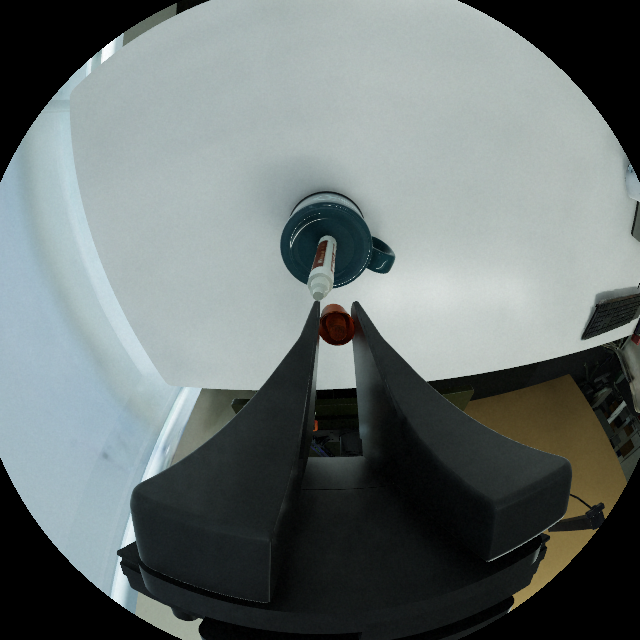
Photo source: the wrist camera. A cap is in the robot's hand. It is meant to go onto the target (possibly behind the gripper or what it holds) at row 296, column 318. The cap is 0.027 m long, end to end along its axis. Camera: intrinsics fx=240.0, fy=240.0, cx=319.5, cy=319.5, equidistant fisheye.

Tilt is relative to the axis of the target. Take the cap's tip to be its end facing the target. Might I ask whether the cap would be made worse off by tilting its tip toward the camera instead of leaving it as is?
No
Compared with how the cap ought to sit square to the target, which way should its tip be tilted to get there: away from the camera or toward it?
Toward it
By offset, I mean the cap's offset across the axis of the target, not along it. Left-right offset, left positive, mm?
-10 mm
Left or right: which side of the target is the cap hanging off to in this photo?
right
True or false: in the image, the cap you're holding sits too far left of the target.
False
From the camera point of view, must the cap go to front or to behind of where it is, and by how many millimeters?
To front, 6 mm
